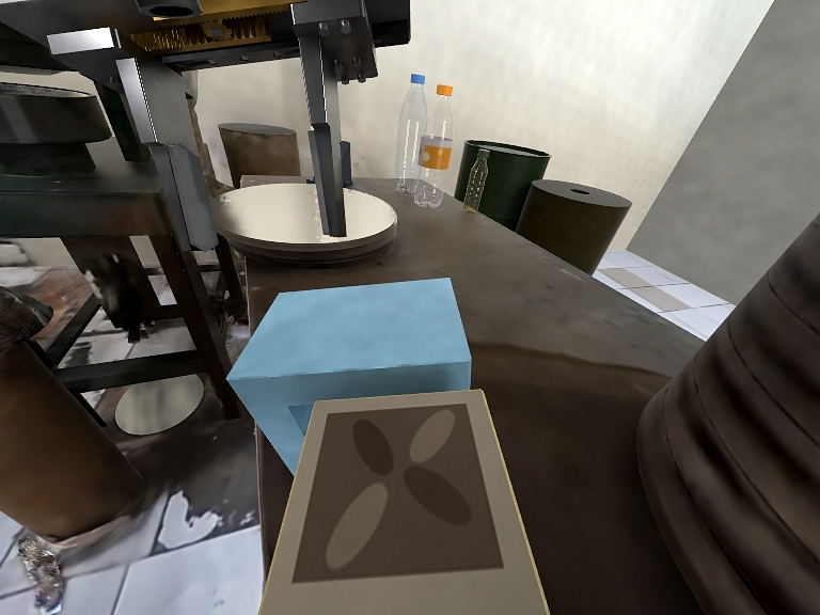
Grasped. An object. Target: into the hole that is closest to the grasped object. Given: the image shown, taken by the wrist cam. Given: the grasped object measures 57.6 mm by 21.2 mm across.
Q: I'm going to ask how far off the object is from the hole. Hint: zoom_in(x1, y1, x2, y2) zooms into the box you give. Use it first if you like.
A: zoom_in(210, 115, 710, 615)
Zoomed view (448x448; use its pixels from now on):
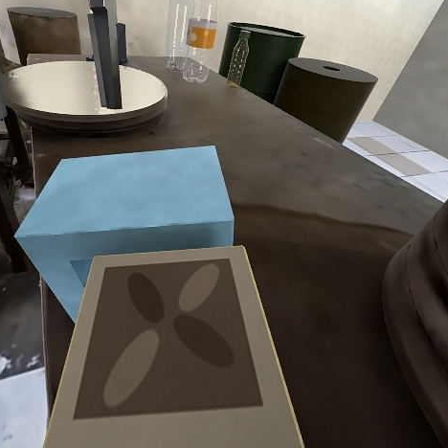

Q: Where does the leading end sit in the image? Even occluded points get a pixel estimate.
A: (170, 265)

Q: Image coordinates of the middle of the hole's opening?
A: (137, 270)

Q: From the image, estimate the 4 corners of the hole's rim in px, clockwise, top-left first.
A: (68, 260), (197, 250), (199, 280), (84, 288)

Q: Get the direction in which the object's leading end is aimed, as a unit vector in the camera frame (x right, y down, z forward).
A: [-0.04, -0.59, 0.81]

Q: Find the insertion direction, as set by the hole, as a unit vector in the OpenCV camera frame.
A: [-0.02, -0.59, 0.81]

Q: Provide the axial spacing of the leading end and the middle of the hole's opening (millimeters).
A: 13

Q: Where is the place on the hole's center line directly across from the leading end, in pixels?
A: (134, 296)

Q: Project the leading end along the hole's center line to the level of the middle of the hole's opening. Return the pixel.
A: (170, 239)

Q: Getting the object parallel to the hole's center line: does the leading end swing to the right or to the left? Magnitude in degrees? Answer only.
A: 1° right

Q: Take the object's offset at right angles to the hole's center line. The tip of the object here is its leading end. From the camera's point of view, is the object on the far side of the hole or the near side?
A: The near side

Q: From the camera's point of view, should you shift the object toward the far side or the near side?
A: The far side

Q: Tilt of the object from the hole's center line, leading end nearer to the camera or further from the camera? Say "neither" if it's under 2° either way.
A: neither

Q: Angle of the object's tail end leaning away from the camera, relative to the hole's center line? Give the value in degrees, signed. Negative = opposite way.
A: 0
